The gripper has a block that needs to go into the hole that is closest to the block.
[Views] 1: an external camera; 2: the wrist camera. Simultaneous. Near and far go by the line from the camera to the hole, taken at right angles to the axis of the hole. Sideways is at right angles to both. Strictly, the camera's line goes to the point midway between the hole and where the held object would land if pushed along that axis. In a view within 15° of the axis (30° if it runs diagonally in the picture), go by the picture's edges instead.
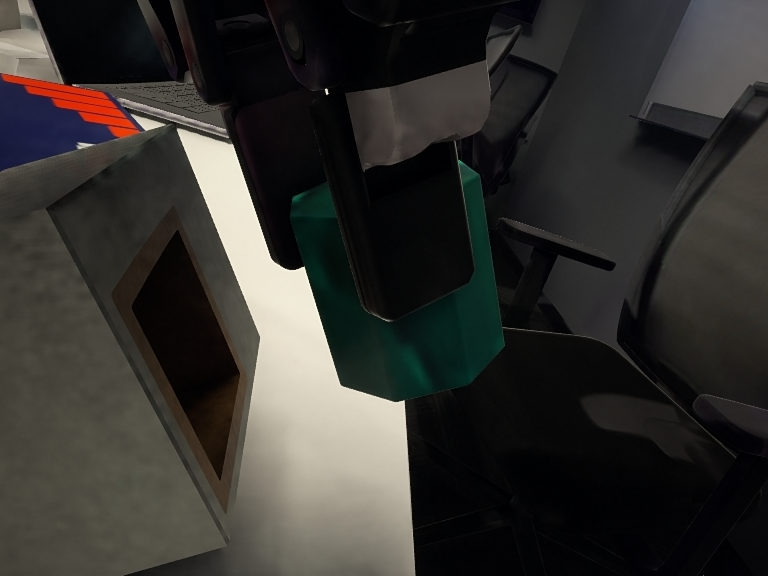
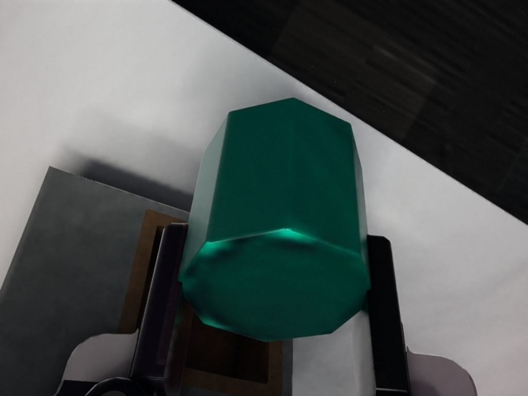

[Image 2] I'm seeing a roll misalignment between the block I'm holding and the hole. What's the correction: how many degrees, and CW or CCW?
2.7° CCW

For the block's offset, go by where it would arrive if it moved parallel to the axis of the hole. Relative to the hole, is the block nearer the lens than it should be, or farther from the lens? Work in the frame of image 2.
Nearer

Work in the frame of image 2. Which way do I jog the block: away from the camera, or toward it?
away

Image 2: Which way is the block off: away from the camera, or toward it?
toward
